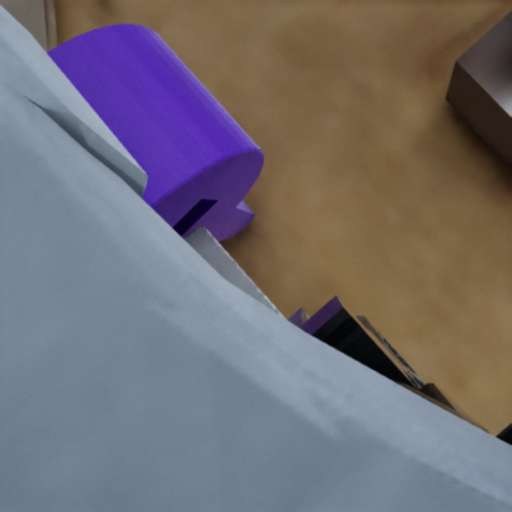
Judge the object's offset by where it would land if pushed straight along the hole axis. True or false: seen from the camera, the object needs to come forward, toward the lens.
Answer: True

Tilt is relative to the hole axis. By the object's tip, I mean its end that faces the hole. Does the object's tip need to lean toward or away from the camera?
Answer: It needs to lean toward the camera.

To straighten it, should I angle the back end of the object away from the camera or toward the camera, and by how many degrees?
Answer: Away from the camera, 3.8 degrees

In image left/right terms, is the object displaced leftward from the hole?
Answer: Yes
